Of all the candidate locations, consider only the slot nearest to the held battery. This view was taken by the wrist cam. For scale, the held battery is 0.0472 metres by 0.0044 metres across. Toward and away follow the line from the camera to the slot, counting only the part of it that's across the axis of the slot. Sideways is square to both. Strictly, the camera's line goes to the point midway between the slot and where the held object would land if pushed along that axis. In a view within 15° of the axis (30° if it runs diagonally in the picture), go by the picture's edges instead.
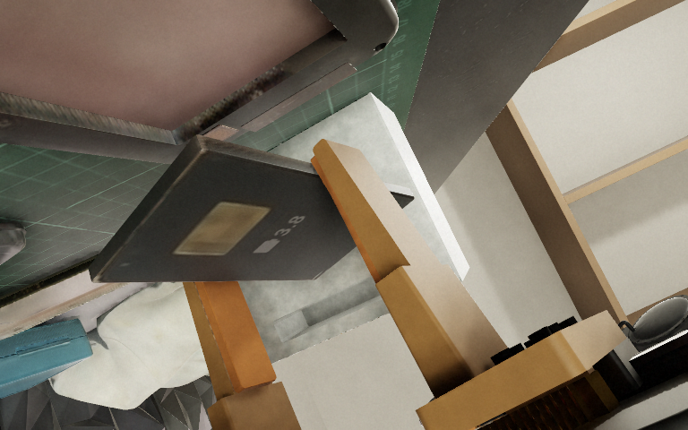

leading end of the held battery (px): (360, 237)
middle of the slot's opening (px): (336, 306)
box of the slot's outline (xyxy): [272, 265, 405, 343]
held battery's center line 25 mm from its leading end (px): (307, 232)
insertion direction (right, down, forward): [0.30, -0.02, 0.95]
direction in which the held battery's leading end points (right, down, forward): [0.62, 0.09, 0.78]
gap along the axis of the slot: 17.4 mm
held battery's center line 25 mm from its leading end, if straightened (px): (335, 242)
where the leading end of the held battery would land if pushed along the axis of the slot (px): (373, 234)
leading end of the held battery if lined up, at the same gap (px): (319, 315)
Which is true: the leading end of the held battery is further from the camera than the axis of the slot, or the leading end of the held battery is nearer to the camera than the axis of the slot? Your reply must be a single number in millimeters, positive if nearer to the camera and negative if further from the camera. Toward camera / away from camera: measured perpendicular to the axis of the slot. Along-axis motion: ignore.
+23.5
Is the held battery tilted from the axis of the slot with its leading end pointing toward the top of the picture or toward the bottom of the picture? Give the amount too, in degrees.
14° down
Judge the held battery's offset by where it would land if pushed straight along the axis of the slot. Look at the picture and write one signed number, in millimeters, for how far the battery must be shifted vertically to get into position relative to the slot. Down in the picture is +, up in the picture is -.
+18.2 mm
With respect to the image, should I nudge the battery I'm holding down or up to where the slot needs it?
down
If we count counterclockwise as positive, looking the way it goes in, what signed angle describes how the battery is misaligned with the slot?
9°
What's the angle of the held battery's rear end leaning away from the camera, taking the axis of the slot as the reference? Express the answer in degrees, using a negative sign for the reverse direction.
+17
